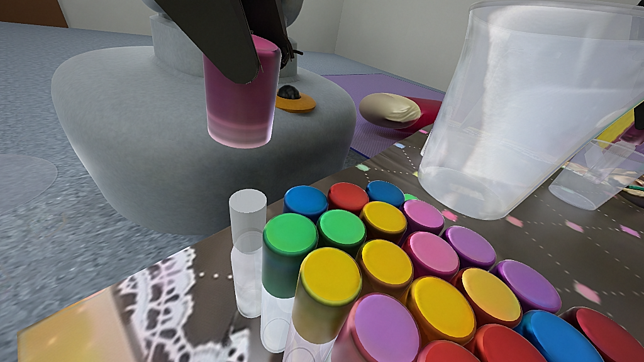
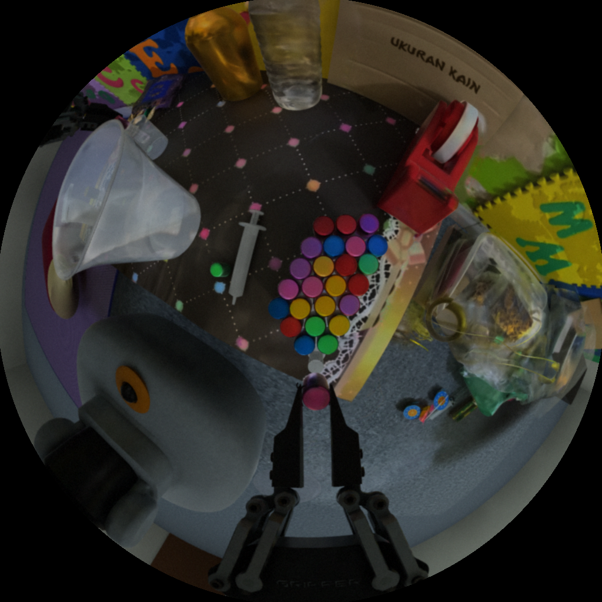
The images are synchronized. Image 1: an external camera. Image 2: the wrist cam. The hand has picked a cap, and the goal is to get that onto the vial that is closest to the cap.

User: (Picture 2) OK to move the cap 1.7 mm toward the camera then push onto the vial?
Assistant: Not yet. Tilt the cap's tail end 3° left and 6° away from the camera, pivoting on its leading end. Then make that move, and guide it straight on.
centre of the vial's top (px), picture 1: [248, 200]
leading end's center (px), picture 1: [241, 131]
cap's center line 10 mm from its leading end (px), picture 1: [242, 98]
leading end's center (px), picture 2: [315, 383]
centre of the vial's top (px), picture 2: [315, 366]
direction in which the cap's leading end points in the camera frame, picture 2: [0.03, 0.00, 1.00]
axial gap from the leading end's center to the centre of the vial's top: 25.4 mm
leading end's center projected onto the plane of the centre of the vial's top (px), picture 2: [315, 368]
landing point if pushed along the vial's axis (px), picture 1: [243, 198]
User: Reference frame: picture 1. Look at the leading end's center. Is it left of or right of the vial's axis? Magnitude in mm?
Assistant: left, 1.5 mm
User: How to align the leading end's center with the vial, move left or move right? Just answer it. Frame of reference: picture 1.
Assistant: right
